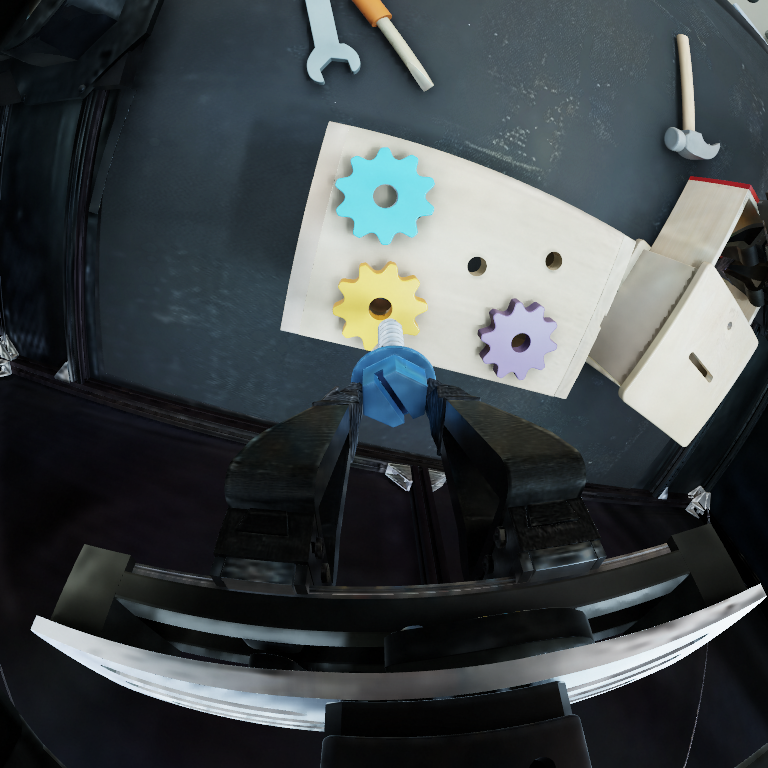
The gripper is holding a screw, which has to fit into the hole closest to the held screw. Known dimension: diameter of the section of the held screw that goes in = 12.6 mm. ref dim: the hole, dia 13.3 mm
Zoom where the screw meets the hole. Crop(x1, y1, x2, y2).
crop(340, 270, 460, 390)
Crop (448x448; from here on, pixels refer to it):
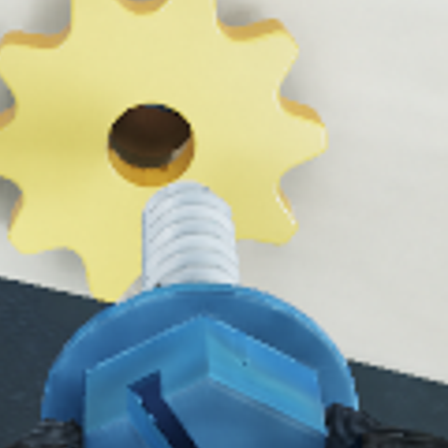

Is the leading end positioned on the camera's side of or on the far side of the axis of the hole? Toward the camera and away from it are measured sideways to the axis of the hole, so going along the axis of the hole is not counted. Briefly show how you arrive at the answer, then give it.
Leading end at (181, 216), hole at (151, 145)
Gap along the axis ≈ 23.3 mm
Pushed straight in, it lands at (173, 162)
Its miss has a component of 19.7 px away from the camera
Scale that way ≈ 6.27 px/mm
Offset = 19.7 / 6.27 = 3.1 mm
Final answer: far side

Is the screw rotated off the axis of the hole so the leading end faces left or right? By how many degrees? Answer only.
3 degrees right

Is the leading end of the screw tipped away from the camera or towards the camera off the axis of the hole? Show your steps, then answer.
Leading end at (181, 216)
50 mm back along its center line: (194, 436)
If it were straight, that would be at (209, 384)
The difference has a component of 51.2 px away from the camera
At about 8.35 px/mm, that's 51.2 / 8.35 = 6.1 mm
Its rear end leans asin(6.1 / 50) = 7° that way, so its leading end points towards the camera
Final answer: towards

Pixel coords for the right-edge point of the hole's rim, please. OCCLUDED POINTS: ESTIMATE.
(195, 139)
